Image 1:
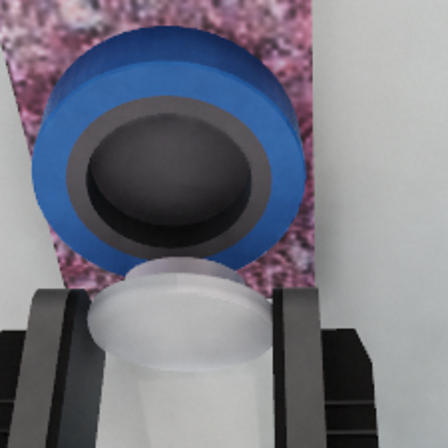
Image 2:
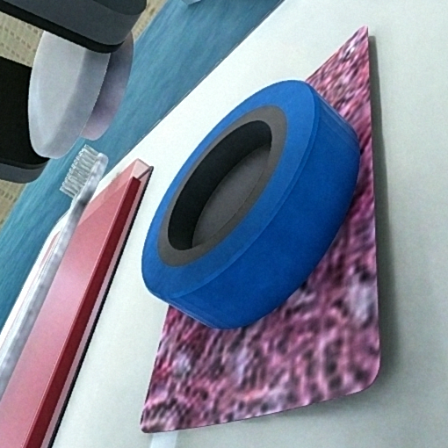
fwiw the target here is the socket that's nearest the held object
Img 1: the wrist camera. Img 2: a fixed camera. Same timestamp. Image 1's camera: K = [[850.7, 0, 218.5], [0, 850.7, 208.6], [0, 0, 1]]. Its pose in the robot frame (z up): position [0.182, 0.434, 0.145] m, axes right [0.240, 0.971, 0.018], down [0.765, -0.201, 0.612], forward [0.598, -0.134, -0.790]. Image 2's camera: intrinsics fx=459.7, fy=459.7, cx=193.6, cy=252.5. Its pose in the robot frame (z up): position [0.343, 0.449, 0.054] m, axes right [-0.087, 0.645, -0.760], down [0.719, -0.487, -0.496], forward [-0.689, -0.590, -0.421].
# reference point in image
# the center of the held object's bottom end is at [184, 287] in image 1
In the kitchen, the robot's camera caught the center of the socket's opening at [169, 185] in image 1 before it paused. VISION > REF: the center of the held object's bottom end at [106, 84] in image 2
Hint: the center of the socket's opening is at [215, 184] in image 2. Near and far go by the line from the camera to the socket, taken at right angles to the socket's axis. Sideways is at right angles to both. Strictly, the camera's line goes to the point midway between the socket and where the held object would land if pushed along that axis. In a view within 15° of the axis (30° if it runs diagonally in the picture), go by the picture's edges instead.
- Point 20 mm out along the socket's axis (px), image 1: [165, 256]
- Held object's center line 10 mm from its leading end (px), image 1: [181, 346]
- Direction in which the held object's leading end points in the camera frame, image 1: [0.02, -0.84, 0.54]
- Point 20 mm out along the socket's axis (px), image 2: [133, 122]
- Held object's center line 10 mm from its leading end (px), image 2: [47, 60]
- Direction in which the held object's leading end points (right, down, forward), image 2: [0.82, 0.18, 0.54]
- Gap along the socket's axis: 27.5 mm
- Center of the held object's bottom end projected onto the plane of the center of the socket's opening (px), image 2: [226, 176]
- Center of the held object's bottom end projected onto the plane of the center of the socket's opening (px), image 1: [186, 184]

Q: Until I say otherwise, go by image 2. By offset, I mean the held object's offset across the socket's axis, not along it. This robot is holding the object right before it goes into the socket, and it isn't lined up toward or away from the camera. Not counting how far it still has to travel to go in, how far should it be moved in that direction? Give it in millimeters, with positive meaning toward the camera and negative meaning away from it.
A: -2.1 mm

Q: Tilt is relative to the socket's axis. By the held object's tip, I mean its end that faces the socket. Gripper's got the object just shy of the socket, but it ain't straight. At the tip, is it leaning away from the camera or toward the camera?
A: Away

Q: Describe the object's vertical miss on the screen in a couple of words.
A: Too far up

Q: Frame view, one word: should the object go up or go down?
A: down

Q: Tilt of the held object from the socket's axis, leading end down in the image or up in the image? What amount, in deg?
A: Up, 15°

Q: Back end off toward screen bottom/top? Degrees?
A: Toward screen bottom, 15°
